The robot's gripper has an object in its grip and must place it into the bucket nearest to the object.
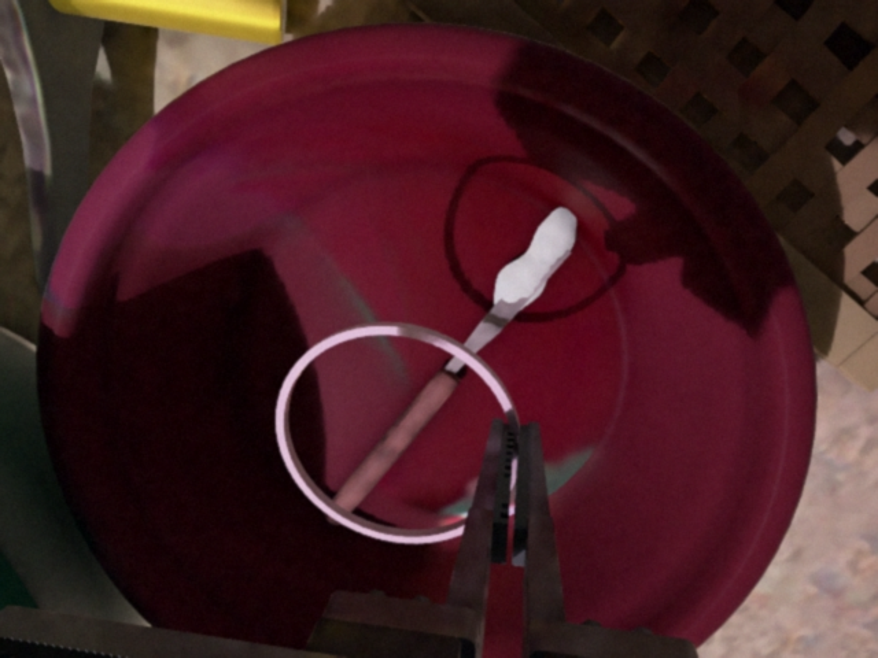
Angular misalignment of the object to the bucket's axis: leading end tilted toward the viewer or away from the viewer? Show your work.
If it were straight, the object would be seen about 30° from end-on
It's seen about 35° from end-on
Its back end leans 35 - 30 = 5° away from the viewer, so its leading end points toward the viewer
=> toward
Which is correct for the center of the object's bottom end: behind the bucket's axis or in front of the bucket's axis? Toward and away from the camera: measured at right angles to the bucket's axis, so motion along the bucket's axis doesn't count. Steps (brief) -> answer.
Leading end at (397, 437), bucket at (398, 447)
Gap along the axis ≈ 28.7 mm
Pushed straight in, it lands at (409, 402)
Its miss has a component of 45.9 px toward the viewer
Scale that way ≈ 2.2 px/mm
Offset = 45.9 / 2.2 = 20.9 mm
=> in front
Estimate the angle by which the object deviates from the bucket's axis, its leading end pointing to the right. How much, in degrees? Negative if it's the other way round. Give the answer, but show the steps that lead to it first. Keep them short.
Leading end at (397, 437)
10 mm back along its center line: (390, 453)
If it were straight, that would be at (392, 451)
The difference has a component of 1.2 px to the left
At about 3.02 px/mm, that's 1.2 / 3.02 = 0.4 mm
Its back end leans asin(0.4 / 10) = 2° that way, so its leading end points to the right
=> 2
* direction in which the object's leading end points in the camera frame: [0.16, -0.36, 0.92]
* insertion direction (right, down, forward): [0.10, -0.29, 0.95]
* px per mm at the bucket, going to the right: 2.4
